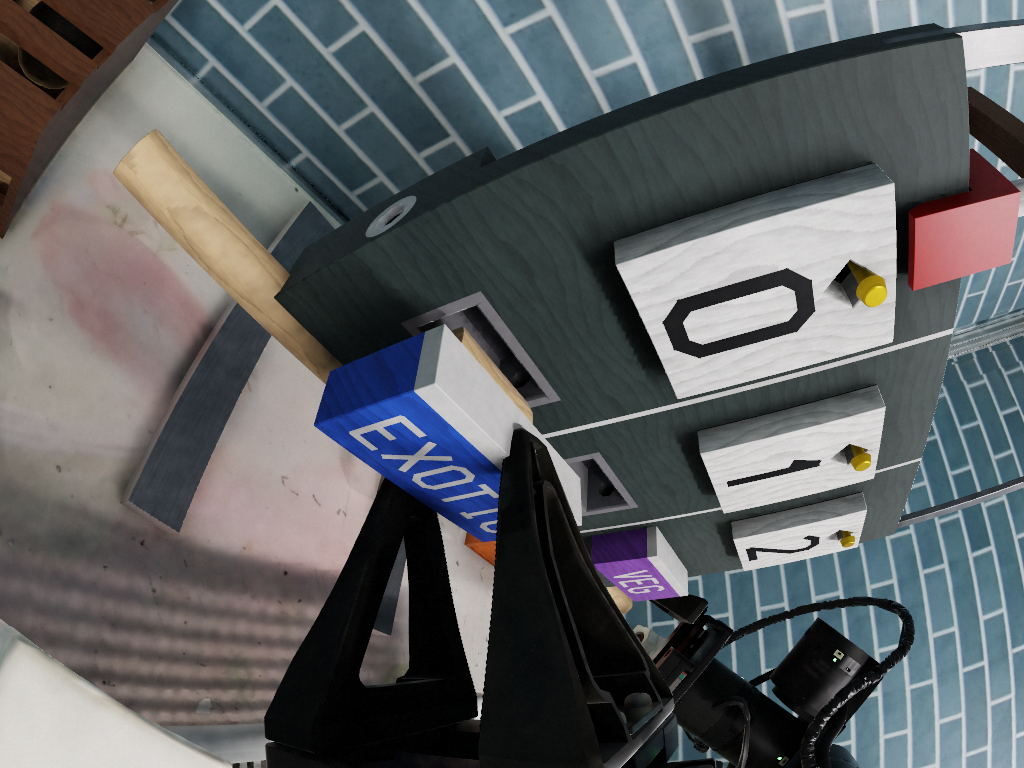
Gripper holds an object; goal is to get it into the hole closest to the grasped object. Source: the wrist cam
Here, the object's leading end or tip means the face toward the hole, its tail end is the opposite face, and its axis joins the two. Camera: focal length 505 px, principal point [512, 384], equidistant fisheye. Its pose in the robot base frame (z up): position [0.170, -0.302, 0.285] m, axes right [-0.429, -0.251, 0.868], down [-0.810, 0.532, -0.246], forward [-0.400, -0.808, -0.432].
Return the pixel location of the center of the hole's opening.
[485, 363]
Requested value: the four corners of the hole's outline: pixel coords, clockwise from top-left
[418, 327], [476, 305], [545, 395], [492, 409]
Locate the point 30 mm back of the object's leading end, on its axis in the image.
[466, 464]
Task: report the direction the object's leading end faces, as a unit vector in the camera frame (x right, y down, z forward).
[0.03, -0.78, 0.62]
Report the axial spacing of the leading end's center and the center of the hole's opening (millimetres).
7.7 mm
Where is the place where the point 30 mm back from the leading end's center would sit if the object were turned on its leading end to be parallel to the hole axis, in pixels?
[457, 462]
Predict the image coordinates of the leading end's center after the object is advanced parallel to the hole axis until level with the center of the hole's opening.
[479, 355]
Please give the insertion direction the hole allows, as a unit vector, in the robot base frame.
[0.32, -0.95, 0.01]
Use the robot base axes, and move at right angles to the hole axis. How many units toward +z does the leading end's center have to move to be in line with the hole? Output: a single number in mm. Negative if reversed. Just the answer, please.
-0.2
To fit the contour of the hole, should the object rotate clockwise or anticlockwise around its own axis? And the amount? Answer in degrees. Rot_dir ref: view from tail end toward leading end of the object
anticlockwise, 1 deg
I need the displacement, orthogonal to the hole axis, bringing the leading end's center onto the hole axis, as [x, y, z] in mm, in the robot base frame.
[-3.6, -1.2, -0.2]
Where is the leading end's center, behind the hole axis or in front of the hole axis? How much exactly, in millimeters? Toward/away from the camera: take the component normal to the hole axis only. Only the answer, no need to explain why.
in front, 3.0 mm
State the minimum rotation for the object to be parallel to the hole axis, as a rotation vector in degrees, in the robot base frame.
[-3, -1, -3]
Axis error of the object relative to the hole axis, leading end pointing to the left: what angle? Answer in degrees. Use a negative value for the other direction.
5
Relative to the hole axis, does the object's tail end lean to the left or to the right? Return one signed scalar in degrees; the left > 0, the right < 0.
-5
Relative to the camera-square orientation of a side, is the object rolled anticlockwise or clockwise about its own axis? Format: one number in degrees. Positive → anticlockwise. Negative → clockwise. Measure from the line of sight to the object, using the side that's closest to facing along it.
35
